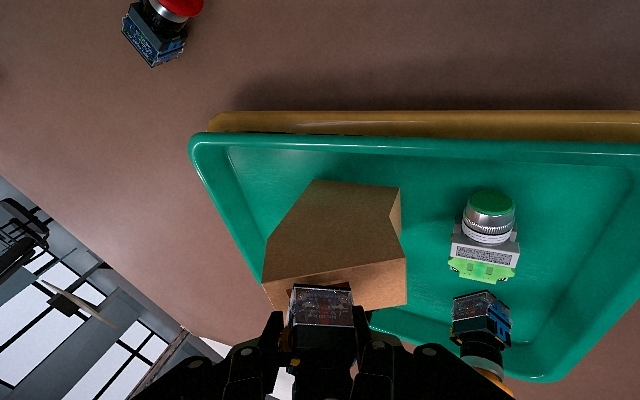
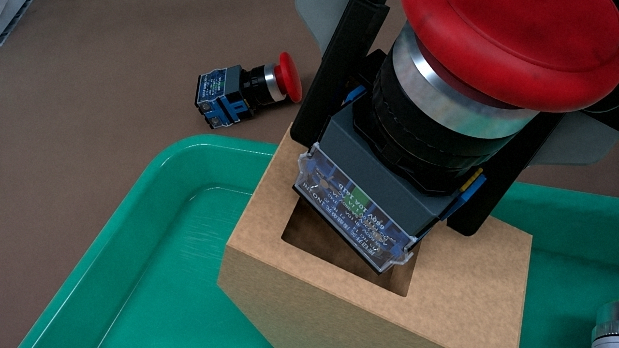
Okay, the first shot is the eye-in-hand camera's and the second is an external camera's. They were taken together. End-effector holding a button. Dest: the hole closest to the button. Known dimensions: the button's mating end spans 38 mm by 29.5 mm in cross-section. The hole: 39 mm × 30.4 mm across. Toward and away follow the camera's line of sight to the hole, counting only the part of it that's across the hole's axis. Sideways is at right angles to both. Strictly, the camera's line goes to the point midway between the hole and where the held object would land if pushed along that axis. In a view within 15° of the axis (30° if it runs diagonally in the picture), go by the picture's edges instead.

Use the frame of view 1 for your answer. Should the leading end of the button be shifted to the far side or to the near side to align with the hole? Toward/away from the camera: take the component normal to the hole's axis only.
Far side

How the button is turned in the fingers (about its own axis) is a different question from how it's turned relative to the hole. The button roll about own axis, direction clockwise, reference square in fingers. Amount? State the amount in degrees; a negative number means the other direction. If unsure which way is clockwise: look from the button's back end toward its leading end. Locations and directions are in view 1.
16

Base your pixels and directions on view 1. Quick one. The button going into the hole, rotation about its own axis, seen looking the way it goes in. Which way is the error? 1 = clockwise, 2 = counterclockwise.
1

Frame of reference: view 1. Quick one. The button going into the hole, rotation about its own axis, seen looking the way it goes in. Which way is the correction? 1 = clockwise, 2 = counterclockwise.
2

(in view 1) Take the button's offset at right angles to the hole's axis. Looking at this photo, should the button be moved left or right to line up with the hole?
It should be moved right.

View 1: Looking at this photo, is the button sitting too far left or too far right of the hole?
It's sitting too far left.

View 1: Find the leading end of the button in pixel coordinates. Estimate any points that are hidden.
(318, 299)

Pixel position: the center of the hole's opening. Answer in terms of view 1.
(321, 298)

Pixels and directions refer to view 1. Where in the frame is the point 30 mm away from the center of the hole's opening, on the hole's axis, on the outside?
(324, 346)

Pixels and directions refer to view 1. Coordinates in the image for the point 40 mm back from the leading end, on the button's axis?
(322, 370)

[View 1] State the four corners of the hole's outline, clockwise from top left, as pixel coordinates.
(285, 289), (348, 278), (354, 306), (297, 316)

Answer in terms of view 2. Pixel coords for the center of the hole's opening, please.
(359, 224)

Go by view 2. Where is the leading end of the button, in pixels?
(365, 202)

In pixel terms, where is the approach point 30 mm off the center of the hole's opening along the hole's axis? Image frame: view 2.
(399, 176)

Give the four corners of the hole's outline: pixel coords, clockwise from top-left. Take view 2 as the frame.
(317, 158), (429, 211), (405, 298), (279, 239)

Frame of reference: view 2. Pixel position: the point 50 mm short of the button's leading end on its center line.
(446, 97)

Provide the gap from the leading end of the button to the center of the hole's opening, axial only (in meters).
0.0042 m

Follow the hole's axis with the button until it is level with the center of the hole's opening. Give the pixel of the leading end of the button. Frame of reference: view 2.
(360, 208)

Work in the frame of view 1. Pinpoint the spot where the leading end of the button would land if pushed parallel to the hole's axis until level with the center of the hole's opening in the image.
(317, 293)
